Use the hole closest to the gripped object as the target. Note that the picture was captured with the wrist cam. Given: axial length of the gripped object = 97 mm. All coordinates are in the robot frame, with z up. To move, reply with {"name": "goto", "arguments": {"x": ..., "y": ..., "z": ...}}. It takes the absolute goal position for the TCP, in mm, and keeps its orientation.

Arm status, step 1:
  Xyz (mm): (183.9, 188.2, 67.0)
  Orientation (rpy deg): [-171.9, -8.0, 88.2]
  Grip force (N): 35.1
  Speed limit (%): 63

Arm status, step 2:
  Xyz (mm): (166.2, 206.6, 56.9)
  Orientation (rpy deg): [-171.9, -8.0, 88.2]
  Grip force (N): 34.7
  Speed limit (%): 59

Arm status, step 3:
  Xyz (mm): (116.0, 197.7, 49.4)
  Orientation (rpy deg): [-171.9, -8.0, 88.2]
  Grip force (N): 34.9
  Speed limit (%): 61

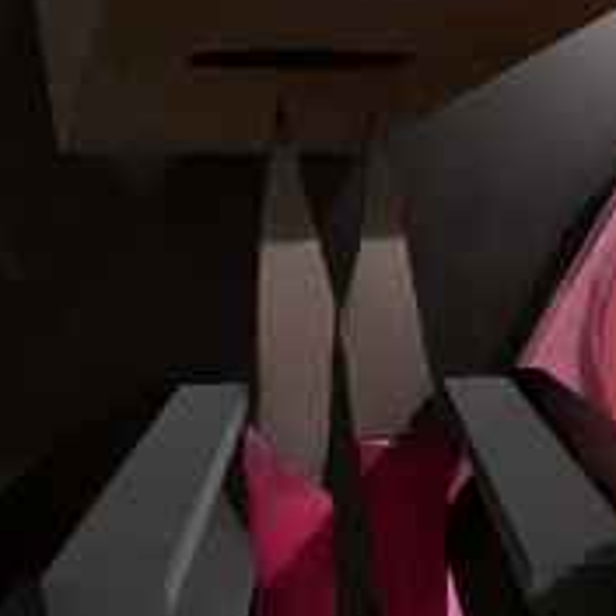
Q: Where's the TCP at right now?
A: (116.0, 197.7, 49.4)
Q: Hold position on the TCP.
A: {"name": "goto", "arguments": {"x": 116.0, "y": 197.7, "z": 49.4}}
